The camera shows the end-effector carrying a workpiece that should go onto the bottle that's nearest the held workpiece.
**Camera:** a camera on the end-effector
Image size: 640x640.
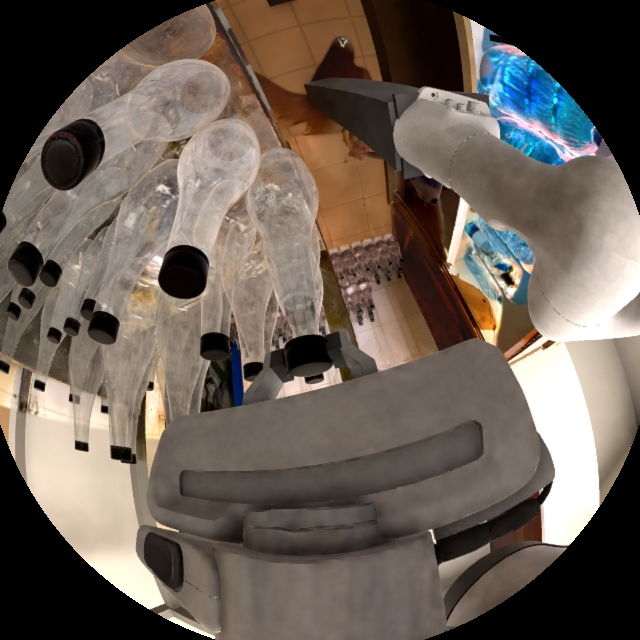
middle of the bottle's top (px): (301, 318)
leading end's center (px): (306, 345)
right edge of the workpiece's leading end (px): (328, 341)
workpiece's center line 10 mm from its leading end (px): (308, 358)
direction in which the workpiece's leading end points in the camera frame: [-0.19, -0.85, 0.50]
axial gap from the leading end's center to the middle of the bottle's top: 28 mm
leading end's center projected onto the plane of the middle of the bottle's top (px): (299, 309)
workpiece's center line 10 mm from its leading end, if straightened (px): (308, 358)
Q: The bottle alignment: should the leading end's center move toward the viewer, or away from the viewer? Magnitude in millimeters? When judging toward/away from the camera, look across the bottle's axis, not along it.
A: away, 12 mm
